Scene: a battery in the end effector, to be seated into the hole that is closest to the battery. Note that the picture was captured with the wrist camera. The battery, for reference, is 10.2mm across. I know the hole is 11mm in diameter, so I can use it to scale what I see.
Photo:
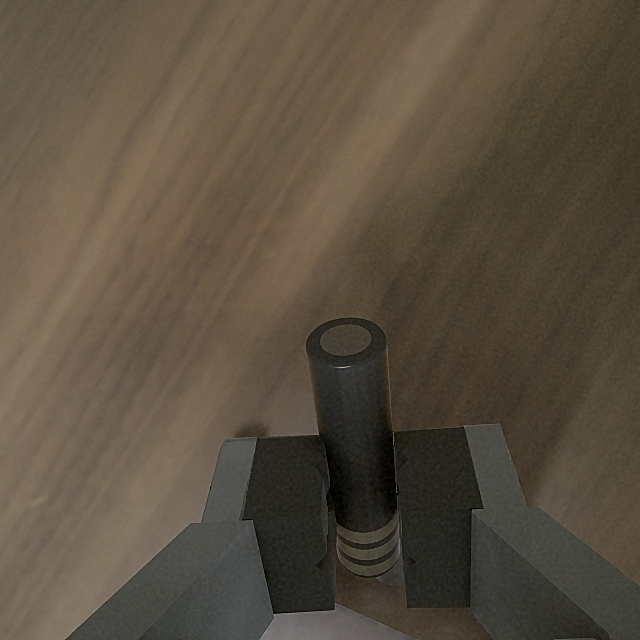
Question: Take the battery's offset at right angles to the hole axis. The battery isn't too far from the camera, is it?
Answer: No, it isn't.

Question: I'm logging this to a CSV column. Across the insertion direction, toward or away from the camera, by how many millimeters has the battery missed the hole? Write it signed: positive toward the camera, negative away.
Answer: 2.0

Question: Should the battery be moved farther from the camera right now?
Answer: Yes

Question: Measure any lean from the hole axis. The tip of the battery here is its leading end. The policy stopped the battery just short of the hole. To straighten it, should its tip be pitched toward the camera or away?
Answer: Its tip should be pitched toward the camera.

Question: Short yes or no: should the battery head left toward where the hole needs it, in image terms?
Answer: No

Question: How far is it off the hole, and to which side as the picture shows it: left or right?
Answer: 5.0 mm to the left

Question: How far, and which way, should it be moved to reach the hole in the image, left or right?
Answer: 5.0 mm right
